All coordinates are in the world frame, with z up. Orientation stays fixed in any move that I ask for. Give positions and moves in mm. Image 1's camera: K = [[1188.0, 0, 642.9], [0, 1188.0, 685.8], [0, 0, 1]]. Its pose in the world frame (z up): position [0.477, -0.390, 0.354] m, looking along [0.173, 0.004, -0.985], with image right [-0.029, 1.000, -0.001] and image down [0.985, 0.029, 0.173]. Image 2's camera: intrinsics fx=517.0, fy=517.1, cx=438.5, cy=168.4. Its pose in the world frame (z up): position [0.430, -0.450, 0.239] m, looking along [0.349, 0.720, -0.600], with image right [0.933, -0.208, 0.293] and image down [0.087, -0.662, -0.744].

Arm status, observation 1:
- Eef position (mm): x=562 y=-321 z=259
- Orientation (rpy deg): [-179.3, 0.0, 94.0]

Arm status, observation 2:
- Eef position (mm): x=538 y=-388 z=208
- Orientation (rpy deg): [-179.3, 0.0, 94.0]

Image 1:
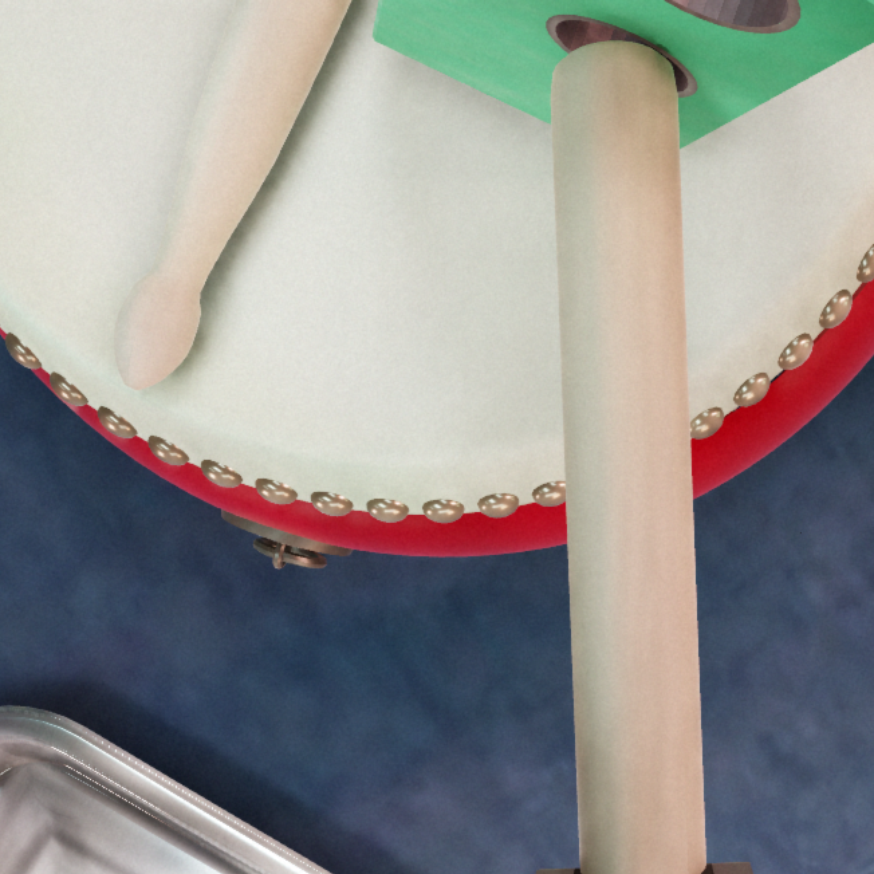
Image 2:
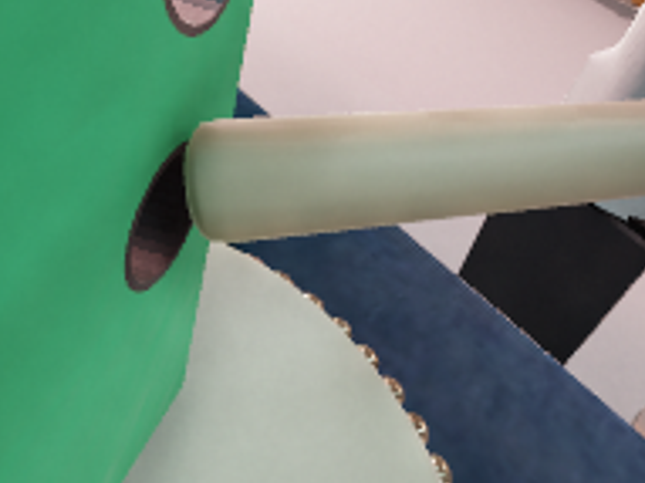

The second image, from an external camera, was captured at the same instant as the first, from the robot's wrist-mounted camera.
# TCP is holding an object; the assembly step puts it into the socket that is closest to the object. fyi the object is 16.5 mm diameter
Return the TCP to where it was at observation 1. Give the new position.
x=562 y=-321 z=259
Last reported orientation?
[-179.3, 0.0, 94.0]
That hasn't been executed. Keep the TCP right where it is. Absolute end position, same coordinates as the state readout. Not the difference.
x=538 y=-388 z=208
